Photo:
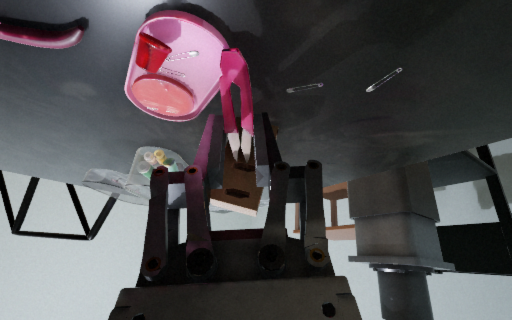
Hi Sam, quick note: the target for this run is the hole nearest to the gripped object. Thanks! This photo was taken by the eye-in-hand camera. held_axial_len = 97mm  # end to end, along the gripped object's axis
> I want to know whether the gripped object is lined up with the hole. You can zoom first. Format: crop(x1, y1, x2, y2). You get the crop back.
crop(210, 90, 310, 190)
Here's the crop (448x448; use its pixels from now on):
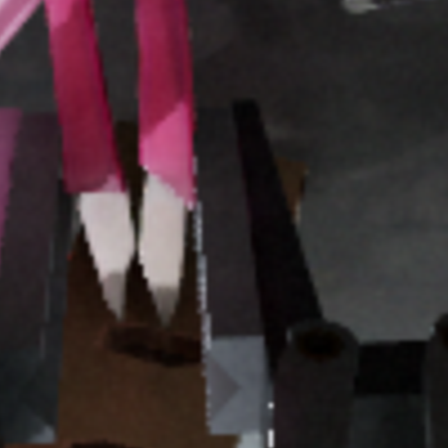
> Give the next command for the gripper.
Swing the gripped object's tail end 27° closer to the camera, pivoting on its leading end. Move the gripped object 2.2 mm right. Then slide it straight in.
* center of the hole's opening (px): (157, 345)
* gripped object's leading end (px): (144, 328)
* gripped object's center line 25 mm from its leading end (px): (135, 226)
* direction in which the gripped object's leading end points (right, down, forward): [0.03, 0.77, 0.64]
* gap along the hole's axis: 5.5 mm
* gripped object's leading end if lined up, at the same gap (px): (156, 335)
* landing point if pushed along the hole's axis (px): (145, 338)
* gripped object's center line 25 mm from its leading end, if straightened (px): (139, 274)
